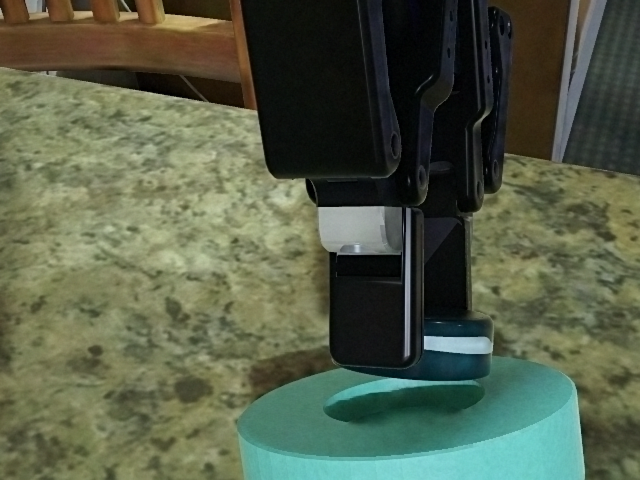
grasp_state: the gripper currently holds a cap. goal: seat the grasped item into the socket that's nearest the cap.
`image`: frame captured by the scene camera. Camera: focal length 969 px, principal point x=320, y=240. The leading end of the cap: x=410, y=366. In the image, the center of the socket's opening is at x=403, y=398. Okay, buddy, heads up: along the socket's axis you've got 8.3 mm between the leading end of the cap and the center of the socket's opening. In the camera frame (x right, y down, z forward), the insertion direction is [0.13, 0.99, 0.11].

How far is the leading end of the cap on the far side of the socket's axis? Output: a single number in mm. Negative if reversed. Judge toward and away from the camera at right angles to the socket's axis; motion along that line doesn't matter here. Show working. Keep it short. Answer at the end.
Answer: Leading end at x=410, y=366, socket at x=403, y=398
Gap along the axis ≈ 8.3 mm
Pushed straight in, it lands at x=414, y=397
Its miss has a component of 1.0 px towards the camera
Scale that way ≈ 1.11 px/mm
Offset = 1.0 / 1.11 = 0.9 mm
Answer: -0.9
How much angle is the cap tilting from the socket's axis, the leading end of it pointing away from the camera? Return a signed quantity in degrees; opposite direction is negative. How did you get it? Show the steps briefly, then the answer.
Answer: If it were straight, the cap would be seen about 76° from end-on
It's seen about 81° from end-on
Its rear end leans 81 - 76 = 5° away from the camera, so its leading end points towards the camera
Answer: -5
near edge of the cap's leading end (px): x=414, y=380
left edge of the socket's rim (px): x=322, y=406
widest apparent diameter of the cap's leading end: 159 px
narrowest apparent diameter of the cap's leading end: 25 px
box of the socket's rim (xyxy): [322, 375, 484, 424]
